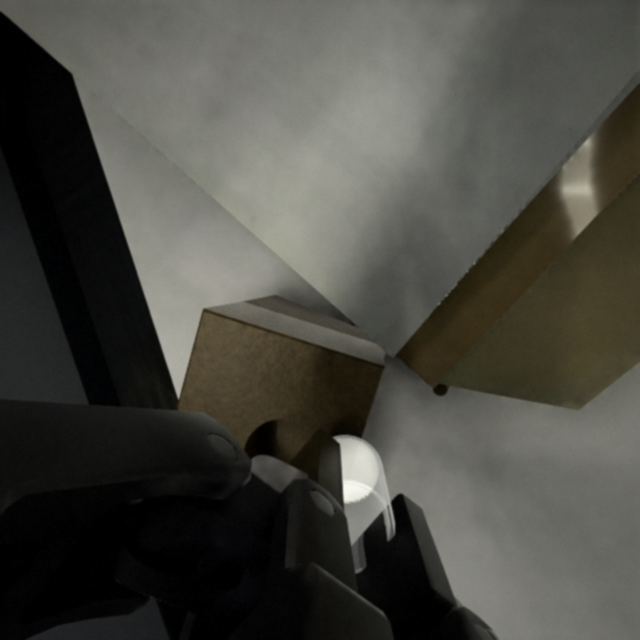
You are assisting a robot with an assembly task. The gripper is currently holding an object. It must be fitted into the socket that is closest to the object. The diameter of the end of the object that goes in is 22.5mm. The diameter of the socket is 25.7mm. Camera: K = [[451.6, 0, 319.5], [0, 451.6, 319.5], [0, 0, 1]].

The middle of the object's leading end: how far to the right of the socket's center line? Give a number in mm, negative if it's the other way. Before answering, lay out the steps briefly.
Leading end at x=345, y=469, socket at x=284, y=459
Gap along the axis ≈ 1.7 mm
Pushed straight in, it lands at x=345, y=467
Its miss has a component of 61.4 px to the right
Scale that way ≈ 3.31 px/mm
Offset = 61.4 / 3.31 = 18.5 mm
So: 18.5
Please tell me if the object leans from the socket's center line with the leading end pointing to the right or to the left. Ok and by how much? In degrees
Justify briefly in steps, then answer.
Leading end at x=345, y=469
20 mm back along its center line: x=345, y=503
If it were straight, that would be at x=341, y=502
The difference has a component of 4.2 px to the right
At about 3.98 px/mm, that's 4.2 / 3.98 = 1.1 mm
Its tail end leans asin(1.1 / 20) = 3° that way, so its leading end points to the left
So: 3° left
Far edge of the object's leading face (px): x=335, y=503
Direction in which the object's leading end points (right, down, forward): [0.06, -0.10, 0.99]
